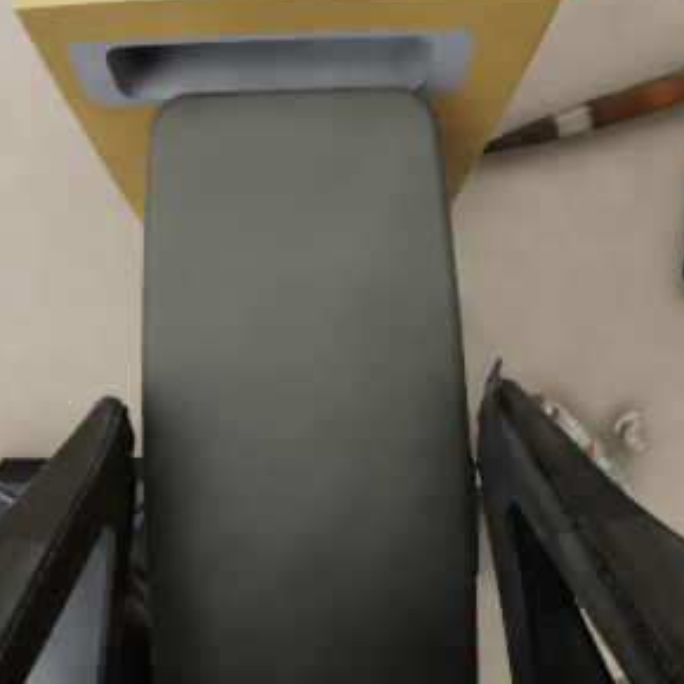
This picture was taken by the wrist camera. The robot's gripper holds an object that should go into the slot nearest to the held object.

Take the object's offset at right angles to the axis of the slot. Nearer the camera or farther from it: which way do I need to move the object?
Nearer the camera.
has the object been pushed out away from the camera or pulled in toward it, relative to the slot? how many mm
pushed out away from the camera, 7.6 mm
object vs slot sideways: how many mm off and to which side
4.0 mm, right
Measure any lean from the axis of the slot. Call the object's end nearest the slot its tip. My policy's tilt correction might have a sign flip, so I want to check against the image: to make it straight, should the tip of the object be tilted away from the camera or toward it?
The tip should be tilted away from the camera.
